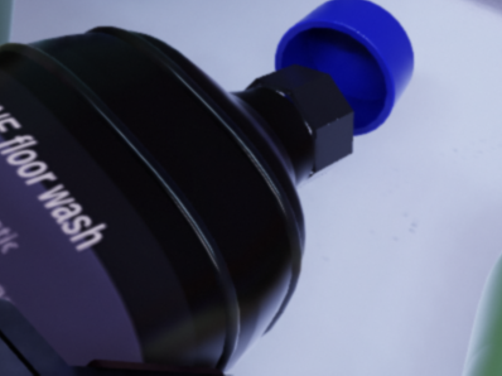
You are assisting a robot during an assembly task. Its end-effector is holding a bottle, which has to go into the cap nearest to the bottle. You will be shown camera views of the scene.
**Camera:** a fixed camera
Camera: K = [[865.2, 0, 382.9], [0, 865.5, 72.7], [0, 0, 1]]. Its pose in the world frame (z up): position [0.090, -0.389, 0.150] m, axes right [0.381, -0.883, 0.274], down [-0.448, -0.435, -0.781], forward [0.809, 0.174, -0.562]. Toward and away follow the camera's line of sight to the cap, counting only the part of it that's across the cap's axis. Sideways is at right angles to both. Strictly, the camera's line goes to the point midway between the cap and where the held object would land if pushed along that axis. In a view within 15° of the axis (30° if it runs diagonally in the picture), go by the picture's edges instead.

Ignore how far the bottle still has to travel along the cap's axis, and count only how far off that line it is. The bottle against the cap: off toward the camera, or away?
away
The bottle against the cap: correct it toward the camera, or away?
toward the camera
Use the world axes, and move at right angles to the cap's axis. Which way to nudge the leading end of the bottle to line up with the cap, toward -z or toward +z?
+z
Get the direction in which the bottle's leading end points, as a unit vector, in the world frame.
[0.96, -0.27, -0.07]
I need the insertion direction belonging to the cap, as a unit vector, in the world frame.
[1.00, 0.00, 0.03]
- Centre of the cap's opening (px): x=332, y=80
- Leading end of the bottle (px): x=311, y=118
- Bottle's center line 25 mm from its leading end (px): x=236, y=152
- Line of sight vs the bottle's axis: 45.2 degrees
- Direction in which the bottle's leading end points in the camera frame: [0.59, -0.26, 0.77]
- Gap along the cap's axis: 0.010 m
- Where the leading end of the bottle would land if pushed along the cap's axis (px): x=328, y=98
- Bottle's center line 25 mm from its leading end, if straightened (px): x=259, y=177
